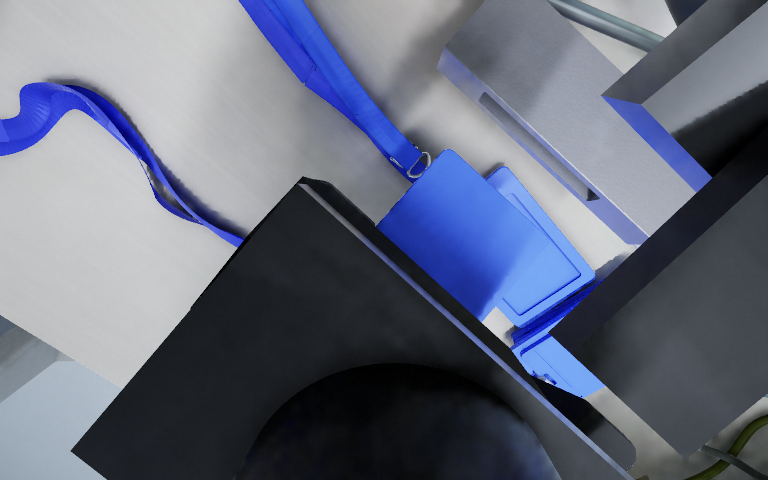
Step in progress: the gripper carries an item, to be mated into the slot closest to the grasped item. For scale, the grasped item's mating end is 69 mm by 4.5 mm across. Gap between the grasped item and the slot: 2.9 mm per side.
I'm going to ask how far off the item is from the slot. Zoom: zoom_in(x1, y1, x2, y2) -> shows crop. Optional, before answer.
zoom_in(420, 10, 710, 300)
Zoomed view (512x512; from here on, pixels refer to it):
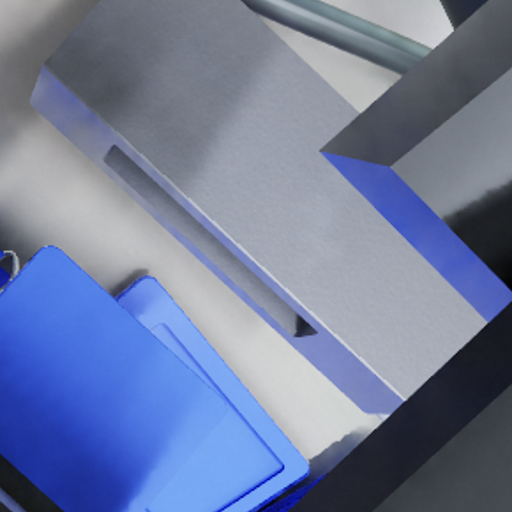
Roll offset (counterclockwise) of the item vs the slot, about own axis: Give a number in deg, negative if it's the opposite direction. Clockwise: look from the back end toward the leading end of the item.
-1.2
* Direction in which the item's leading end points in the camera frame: [0.66, -0.75, 0.02]
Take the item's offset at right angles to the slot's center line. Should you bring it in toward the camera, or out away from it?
In toward the camera
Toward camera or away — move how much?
1.6 mm toward the camera.
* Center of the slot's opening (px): (207,244)
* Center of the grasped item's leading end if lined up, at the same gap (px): (139,321)
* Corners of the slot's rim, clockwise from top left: (114,143), (319,333), (294,338), (101,159)
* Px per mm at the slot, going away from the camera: 1.9
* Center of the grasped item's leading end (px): (139,324)
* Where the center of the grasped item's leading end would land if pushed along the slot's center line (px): (207,248)
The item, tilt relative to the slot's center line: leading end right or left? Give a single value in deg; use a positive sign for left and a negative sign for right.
0.4
